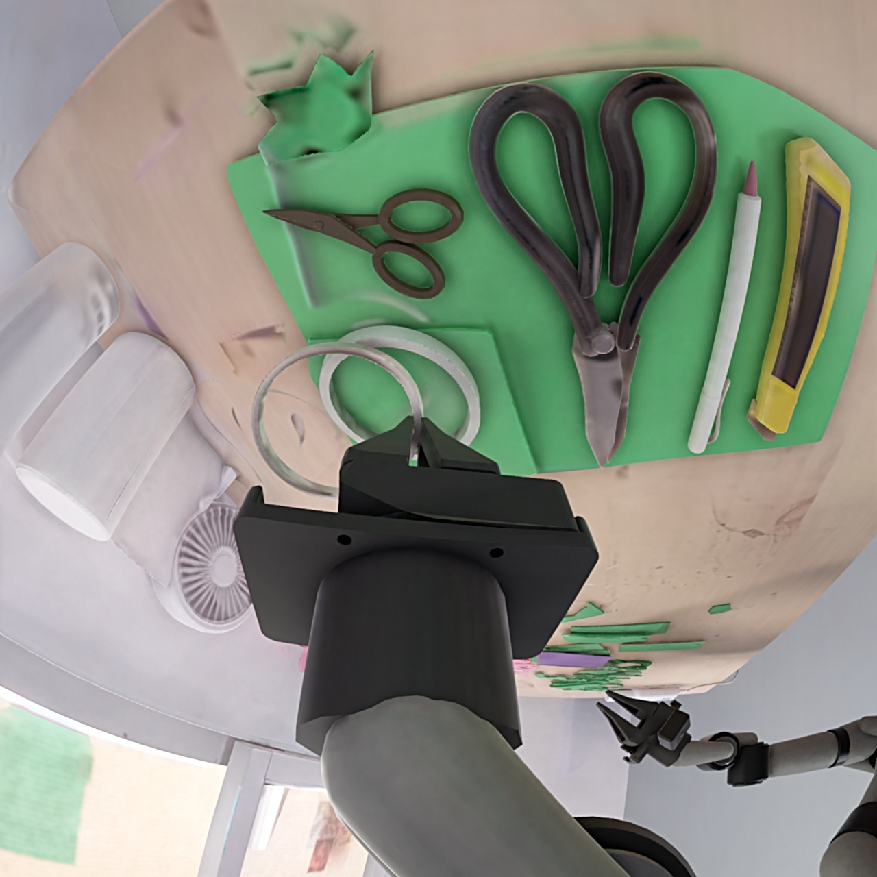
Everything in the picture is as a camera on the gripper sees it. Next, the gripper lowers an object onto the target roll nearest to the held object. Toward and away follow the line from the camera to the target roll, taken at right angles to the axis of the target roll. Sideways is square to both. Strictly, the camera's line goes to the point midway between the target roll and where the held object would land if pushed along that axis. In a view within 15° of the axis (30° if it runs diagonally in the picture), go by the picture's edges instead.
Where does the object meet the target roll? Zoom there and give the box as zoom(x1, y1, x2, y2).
zoom(230, 170, 620, 560)
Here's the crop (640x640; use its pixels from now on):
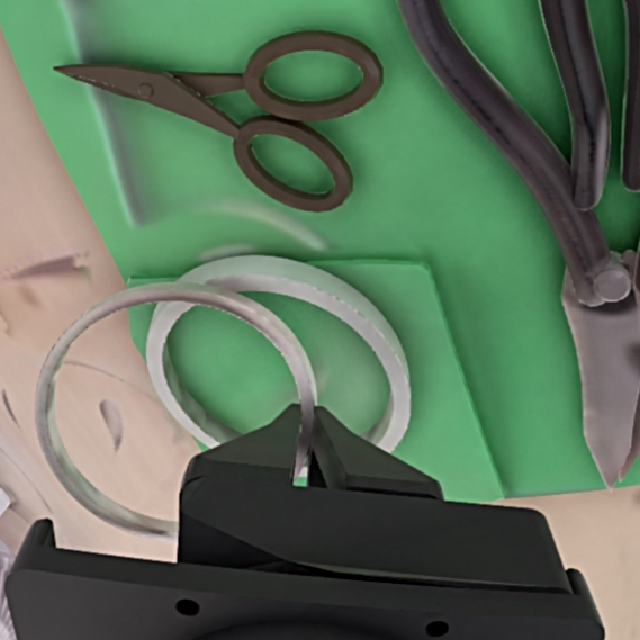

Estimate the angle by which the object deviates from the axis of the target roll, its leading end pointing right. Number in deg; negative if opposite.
-1

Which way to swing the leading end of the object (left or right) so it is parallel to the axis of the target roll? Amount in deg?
Right, 1°

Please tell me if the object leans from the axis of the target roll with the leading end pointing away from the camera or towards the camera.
Away

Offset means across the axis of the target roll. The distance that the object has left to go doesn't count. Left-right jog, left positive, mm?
-26 mm

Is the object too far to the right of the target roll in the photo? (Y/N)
N
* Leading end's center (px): (175,411)
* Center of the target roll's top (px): (276,389)
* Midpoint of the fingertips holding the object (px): (305,423)
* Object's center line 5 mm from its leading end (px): (171,417)
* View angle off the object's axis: 25°
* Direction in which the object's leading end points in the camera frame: [-0.02, -0.42, 0.91]
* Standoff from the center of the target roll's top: 18 mm
